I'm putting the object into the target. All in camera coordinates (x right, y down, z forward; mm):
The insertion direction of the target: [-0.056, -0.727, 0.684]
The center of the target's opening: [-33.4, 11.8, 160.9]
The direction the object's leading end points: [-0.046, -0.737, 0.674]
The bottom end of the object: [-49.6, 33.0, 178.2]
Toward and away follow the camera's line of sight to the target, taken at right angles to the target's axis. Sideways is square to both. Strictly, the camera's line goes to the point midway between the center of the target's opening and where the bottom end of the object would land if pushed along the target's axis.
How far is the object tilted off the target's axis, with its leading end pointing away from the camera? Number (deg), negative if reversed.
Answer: -1
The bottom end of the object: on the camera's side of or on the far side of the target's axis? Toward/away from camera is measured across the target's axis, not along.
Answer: Far side
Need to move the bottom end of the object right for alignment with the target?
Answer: Yes
